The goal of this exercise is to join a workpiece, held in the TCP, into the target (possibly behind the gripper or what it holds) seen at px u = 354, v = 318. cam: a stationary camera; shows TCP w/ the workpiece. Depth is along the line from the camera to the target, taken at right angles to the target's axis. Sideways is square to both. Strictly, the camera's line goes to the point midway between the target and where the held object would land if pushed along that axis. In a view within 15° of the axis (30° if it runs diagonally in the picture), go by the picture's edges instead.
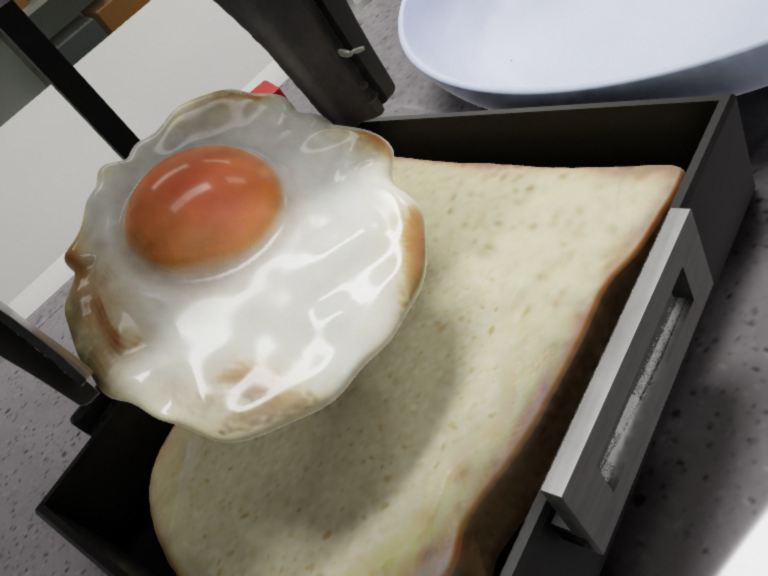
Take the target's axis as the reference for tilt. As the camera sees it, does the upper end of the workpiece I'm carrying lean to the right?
Yes
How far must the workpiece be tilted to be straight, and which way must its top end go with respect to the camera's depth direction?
16 degrees, top end away from the camera
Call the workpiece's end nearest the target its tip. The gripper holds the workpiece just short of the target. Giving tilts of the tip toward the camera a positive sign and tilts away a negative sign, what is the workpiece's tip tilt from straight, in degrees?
-16°
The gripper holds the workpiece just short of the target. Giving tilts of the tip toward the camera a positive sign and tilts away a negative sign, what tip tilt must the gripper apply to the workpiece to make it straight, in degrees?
+16°
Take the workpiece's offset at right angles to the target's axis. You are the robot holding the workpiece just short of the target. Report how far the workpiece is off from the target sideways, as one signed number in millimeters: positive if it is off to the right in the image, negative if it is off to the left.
-10.5 mm
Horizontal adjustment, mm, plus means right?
10.5 mm
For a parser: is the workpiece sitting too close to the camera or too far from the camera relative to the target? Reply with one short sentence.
It is too far from the camera.
